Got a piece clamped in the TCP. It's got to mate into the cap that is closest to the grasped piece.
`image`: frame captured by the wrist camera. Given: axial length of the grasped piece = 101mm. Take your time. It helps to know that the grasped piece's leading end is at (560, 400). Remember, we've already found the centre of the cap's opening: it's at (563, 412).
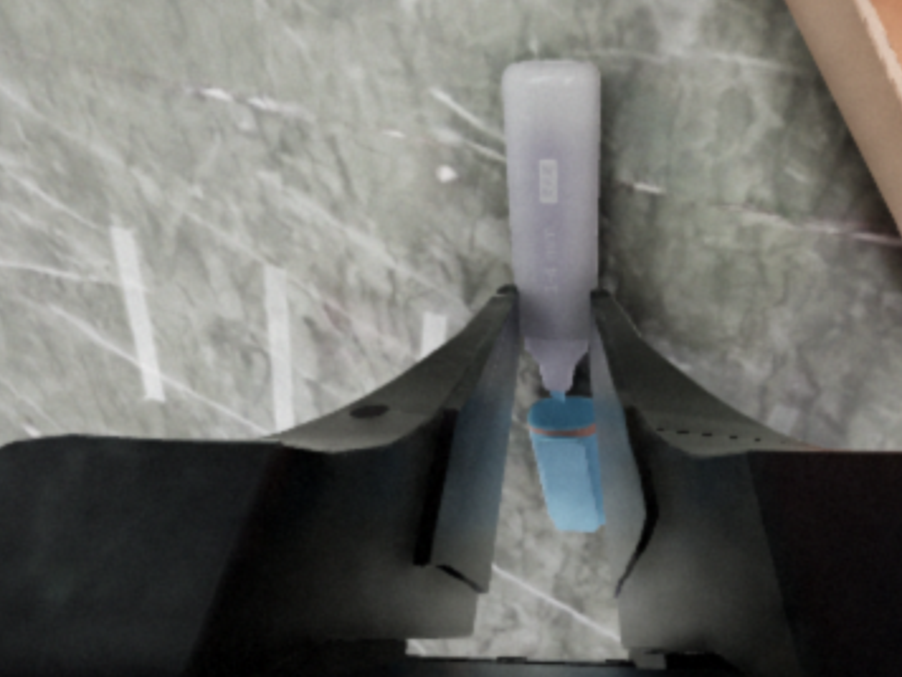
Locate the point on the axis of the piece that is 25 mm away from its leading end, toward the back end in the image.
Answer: (559, 334)

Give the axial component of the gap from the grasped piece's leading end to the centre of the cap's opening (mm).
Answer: 5.1

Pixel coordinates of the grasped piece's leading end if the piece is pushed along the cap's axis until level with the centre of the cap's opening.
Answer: (563, 412)

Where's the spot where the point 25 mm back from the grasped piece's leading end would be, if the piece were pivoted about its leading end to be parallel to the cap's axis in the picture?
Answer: (547, 333)

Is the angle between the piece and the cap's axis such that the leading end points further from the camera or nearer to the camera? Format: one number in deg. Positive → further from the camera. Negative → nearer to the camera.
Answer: 3.0

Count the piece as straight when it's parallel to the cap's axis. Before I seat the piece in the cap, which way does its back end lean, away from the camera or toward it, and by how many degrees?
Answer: Toward the camera, by 3.0 degrees.

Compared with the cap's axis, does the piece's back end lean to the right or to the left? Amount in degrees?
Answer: 7.7° right

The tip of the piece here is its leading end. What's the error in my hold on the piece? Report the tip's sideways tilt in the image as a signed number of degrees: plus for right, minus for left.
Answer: -7.7°
